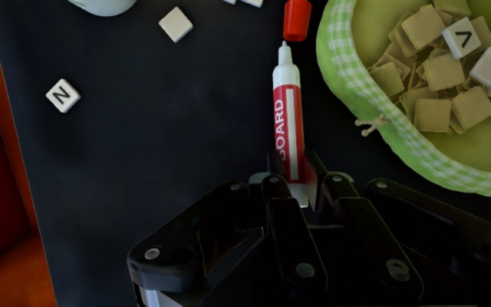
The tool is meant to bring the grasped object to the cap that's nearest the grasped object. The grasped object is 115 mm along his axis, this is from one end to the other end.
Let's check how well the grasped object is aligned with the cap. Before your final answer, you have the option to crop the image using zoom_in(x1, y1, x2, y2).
zoom_in(240, 0, 340, 100)
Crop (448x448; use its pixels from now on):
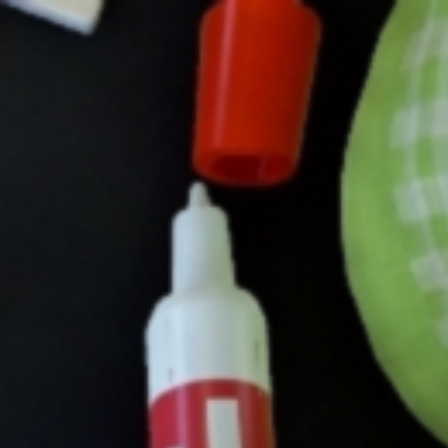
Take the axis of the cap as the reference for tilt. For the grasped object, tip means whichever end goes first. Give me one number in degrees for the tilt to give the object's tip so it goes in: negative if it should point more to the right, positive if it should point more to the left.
-9°
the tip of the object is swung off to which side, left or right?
left
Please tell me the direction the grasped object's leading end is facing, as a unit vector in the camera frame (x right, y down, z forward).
[-0.01, -0.97, 0.24]
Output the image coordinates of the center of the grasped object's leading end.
(197, 185)
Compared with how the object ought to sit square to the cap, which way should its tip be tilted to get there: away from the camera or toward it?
Toward it
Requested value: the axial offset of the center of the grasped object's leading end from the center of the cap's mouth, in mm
5
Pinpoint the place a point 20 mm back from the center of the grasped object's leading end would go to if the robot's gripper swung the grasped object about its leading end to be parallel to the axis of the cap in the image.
(183, 314)
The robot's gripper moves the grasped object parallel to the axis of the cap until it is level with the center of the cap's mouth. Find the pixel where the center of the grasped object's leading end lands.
(201, 156)
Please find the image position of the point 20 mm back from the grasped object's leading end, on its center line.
(204, 299)
